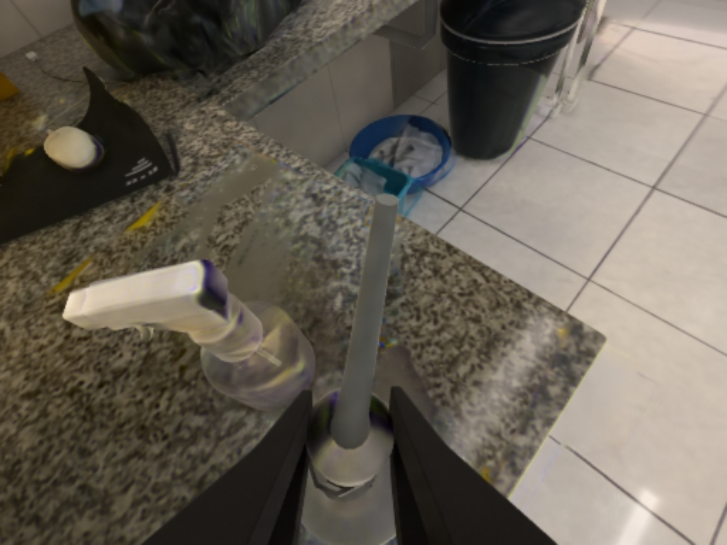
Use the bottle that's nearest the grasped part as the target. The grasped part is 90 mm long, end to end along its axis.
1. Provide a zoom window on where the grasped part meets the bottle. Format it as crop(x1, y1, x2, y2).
crop(230, 315, 460, 545)
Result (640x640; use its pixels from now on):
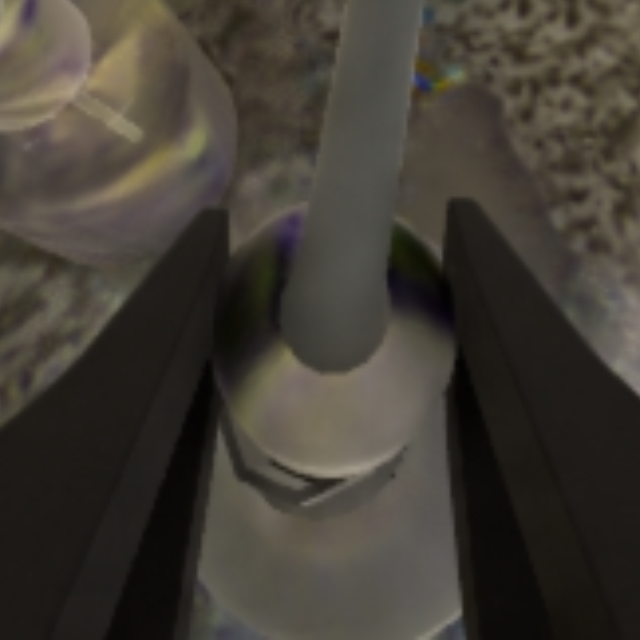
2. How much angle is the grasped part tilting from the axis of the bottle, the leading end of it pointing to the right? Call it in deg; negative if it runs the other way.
-9.5
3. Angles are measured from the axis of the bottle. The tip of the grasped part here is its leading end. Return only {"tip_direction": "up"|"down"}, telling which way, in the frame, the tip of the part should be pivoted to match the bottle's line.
{"tip_direction": "up"}
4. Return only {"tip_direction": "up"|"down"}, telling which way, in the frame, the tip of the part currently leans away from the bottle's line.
{"tip_direction": "down"}
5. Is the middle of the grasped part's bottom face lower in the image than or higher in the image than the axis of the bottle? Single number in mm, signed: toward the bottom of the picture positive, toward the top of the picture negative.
-5
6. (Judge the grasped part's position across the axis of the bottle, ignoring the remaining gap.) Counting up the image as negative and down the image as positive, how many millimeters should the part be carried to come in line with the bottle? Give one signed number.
+5 mm
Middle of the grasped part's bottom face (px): [333, 351]
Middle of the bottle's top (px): [296, 404]
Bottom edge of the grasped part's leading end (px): [330, 478]
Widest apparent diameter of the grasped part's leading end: 239 px
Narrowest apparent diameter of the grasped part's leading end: 216 px
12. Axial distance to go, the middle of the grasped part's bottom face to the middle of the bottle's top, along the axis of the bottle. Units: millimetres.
Can't tell exactly when looking along the axis: about 0 to 14 mm. A side view would help.
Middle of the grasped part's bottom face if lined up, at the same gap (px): [289, 402]
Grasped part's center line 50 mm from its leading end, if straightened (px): [223, 281]
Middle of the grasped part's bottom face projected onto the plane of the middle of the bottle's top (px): [338, 355]
